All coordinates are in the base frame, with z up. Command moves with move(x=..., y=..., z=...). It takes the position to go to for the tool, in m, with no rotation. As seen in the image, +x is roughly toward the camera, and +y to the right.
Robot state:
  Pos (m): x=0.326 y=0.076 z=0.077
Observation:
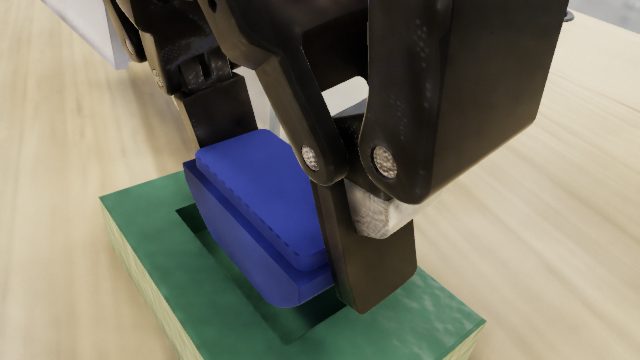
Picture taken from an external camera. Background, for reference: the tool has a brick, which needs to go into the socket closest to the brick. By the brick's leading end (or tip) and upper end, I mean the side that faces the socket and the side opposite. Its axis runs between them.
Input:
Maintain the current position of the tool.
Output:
move(x=0.326, y=0.076, z=0.077)
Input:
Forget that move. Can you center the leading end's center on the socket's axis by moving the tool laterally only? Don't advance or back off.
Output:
move(x=0.323, y=0.071, z=0.077)
